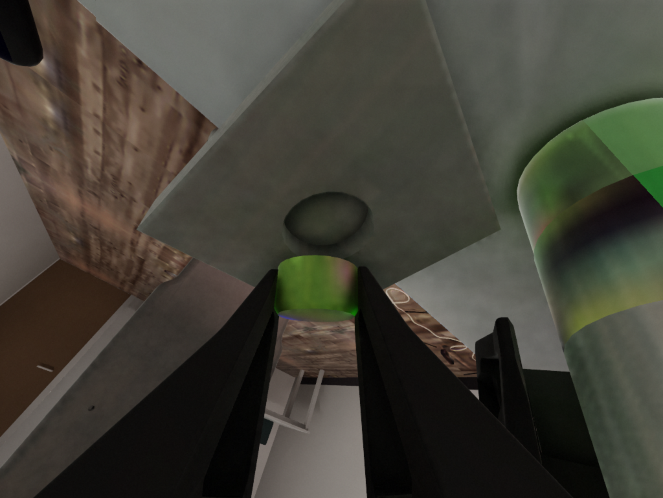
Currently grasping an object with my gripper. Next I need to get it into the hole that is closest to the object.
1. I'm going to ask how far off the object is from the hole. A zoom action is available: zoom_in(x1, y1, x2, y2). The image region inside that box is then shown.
zoom_in(220, 110, 440, 330)
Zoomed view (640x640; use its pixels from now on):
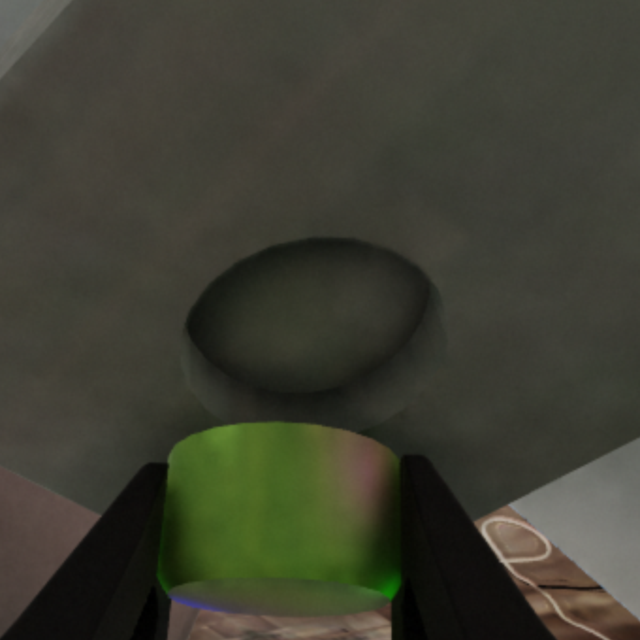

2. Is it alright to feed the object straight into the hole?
Not yet. Swing the object's rear end 10 degrees right and 18 degrees toward the camera, pivoting on its leading end. Move the object 6.2 mm right and 11.8 mm toward the camera. Then guide it straight in.
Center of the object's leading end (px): [285, 468]
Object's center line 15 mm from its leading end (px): [280, 583]
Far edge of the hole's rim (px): [326, 440]
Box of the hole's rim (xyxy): [180, 237, 448, 442]
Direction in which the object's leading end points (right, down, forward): [0.02, -0.91, 0.42]
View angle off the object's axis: 70 degrees
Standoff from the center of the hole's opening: 8.4 mm
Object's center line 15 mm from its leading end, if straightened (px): [297, 567]
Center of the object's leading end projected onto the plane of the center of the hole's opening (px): [280, 421]
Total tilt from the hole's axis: 21 degrees
